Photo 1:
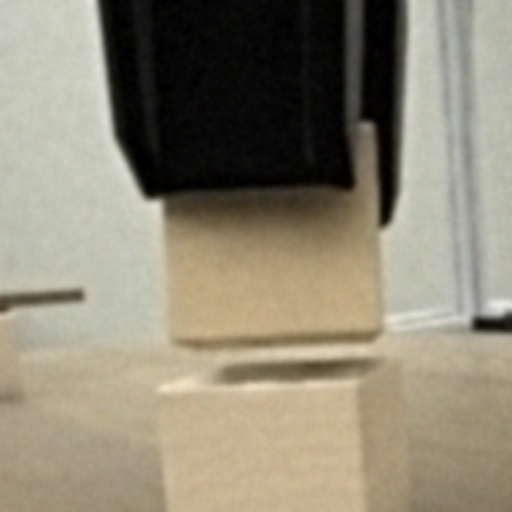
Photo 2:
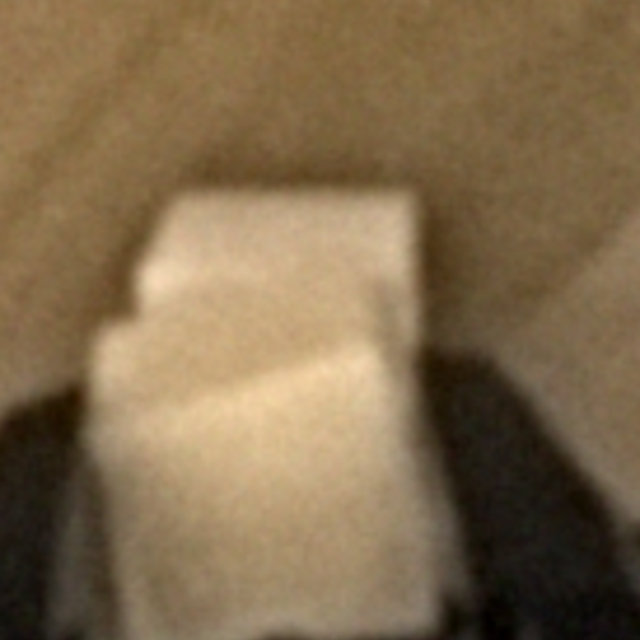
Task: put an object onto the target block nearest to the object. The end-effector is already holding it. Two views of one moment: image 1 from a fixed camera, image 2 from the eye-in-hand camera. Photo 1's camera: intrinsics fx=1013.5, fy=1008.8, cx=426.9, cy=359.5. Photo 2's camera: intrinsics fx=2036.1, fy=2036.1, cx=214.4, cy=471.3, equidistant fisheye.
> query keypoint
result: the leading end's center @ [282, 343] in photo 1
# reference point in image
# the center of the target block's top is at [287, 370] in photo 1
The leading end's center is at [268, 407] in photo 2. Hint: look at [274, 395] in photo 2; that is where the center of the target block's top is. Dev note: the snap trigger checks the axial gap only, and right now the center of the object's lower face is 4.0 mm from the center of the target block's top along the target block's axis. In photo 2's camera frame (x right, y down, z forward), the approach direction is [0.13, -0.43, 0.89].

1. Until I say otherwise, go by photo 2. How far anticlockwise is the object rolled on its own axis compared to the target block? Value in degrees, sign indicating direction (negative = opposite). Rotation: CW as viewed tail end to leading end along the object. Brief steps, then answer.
Across its leading end, its midline runs from [143, 446] to [395, 368]
Matched to the target block, that would run from [136, 413] to [400, 402]
So it's rolled about 16° anticlockwise
So: 16
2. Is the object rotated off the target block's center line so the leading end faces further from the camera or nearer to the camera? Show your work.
If it were straight, the object would be seen about 25° from end-on
It's seen about 23° from end-on
Its tail end leans 25 - 23 = 2° nearer to the camera, so its leading end points further from the camera
So: further
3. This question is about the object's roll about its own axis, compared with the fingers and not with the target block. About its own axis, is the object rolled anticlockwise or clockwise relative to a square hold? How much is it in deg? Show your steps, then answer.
Across its leading end, its midline runs from [143, 446] to [395, 368]
Square in the fingers, that would run from [137, 421] to [400, 394]
So it's rolled about 12° anticlockwise
So: anticlockwise, 12 degrees
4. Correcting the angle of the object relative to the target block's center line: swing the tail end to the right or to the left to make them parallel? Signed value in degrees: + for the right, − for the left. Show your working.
Leading end at [268, 407]
20 mm back along its center line: [274, 488]
If it were straight, that would be at [247, 490]
The difference has a component of 25.6 px to the right
At about 10.32 px/mm, that's 25.6 / 10.32 = 2.5 mm
Its tail end leans asin(2.5 / 20) = 7° that way, so its leading end points to the left
So: -7
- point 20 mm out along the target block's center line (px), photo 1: [276, 231]
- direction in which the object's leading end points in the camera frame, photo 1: [0.05, 1.00, -0.02]
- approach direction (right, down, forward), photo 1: [0.06, 0.99, 0.11]
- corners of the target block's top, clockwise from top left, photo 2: [137, 272], [404, 272], [406, 514], [153, 510]
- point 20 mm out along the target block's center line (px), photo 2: [254, 476]
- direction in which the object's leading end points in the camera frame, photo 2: [0.00, -0.42, 0.91]
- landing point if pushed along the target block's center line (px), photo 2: [272, 393]
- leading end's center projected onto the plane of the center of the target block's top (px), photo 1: [284, 370]
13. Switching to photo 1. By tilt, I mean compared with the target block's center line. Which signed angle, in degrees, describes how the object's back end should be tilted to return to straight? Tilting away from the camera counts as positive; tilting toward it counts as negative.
-7°
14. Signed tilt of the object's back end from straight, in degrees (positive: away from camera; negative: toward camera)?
+7°
